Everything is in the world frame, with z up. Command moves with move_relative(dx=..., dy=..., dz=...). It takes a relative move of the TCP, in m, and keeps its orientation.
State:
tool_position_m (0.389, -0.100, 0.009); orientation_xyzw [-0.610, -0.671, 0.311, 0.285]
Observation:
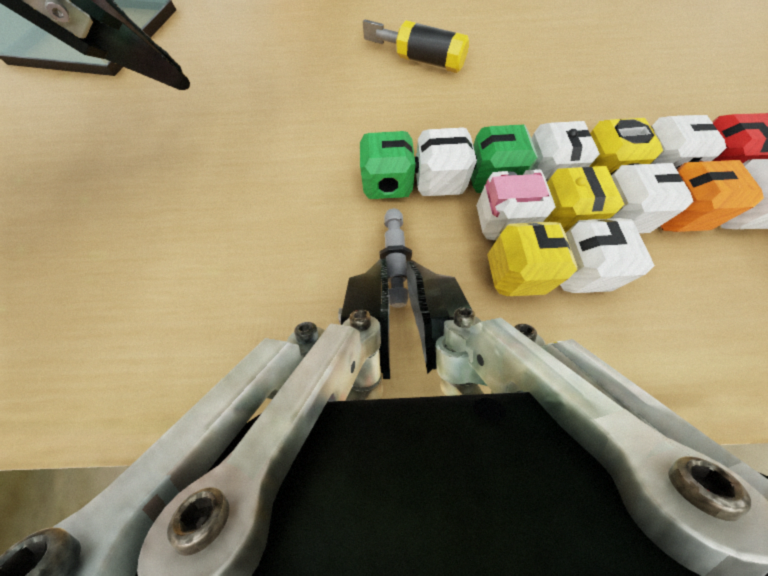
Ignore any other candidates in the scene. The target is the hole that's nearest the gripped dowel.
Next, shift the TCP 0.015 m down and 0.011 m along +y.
move_relative(dx=0.000, dy=0.011, dz=-0.015)
